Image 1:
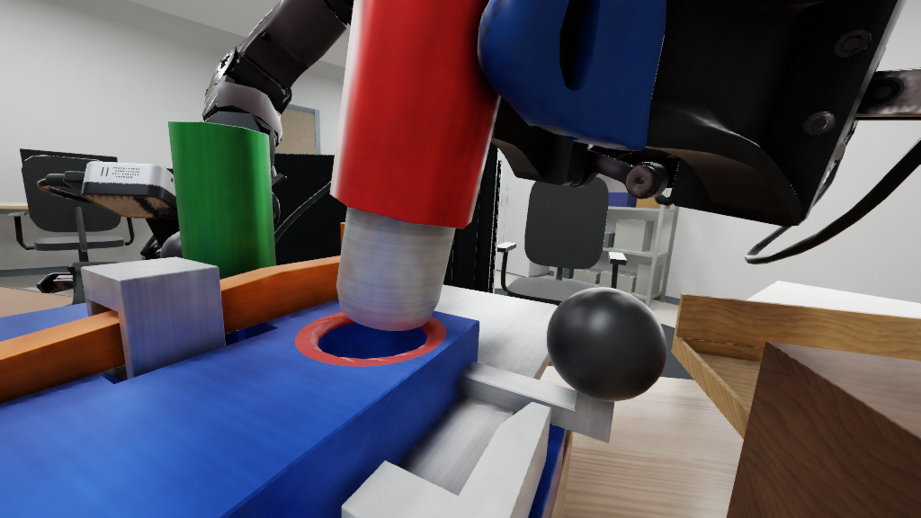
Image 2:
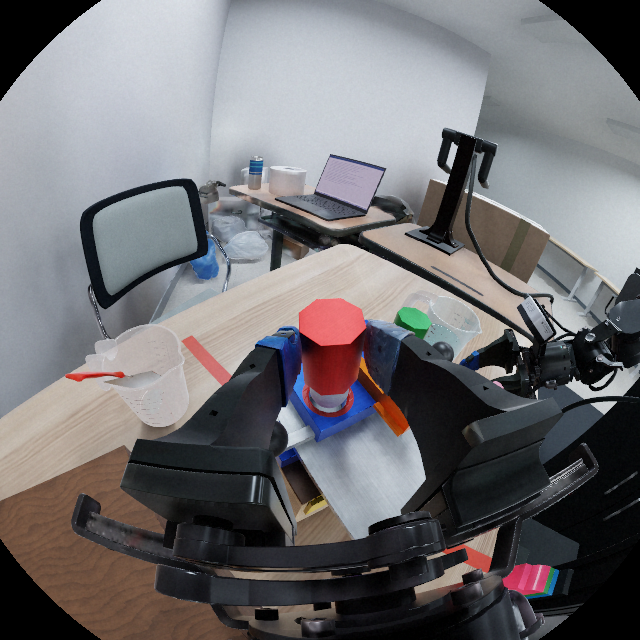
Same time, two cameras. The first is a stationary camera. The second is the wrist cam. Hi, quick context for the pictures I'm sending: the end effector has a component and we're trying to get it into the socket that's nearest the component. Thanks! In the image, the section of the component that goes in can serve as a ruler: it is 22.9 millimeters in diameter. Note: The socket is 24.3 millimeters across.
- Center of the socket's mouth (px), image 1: (374, 330)
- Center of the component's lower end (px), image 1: (386, 309)
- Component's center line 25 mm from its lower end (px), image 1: (406, 203)
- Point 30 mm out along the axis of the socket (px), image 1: (374, 199)
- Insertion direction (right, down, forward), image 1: [-0.05, 0.98, 0.17]
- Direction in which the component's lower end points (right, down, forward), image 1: [-0.22, 0.94, 0.24]
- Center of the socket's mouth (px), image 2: (328, 394)
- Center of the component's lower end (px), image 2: (329, 393)
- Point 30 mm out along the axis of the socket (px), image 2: (338, 363)
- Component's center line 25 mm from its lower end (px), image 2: (330, 370)
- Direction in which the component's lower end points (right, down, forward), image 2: [0.01, 0.71, 0.71]
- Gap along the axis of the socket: 5.0 mm
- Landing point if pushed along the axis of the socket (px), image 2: (327, 398)
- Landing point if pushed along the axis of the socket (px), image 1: (386, 329)
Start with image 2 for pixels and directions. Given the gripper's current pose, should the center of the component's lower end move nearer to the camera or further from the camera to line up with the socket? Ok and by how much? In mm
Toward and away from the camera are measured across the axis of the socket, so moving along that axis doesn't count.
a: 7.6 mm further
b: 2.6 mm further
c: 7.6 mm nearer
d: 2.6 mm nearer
b
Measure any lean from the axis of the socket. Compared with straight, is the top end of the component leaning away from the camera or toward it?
Toward
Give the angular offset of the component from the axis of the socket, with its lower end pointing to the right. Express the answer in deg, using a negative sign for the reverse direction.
7
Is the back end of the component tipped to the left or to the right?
left
